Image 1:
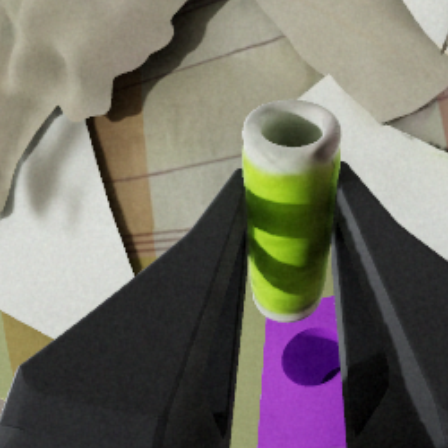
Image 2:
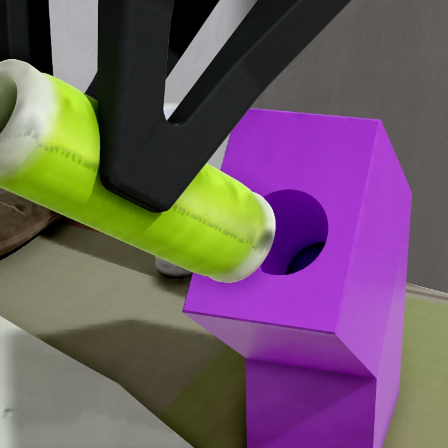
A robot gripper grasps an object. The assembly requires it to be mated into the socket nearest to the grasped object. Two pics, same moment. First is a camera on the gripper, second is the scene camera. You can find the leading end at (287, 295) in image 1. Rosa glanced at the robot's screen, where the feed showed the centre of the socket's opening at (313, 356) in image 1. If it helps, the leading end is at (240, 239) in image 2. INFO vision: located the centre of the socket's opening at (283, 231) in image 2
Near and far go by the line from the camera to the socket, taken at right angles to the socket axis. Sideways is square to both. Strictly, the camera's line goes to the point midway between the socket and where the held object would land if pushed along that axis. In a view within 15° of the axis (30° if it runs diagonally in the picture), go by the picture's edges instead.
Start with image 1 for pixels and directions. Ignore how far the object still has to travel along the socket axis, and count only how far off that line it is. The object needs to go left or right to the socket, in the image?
Left
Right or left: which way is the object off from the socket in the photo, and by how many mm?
Right, 6.3 mm
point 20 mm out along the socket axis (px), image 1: (291, 332)
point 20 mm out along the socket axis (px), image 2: (259, 201)
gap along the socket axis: 0.0246 m
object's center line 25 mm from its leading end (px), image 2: (158, 197)
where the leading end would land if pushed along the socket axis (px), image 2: (273, 273)
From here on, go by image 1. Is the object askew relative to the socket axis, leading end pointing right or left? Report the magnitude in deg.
19° left
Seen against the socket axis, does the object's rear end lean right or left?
right
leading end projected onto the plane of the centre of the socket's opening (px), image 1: (313, 328)
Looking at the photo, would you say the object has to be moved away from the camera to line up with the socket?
No
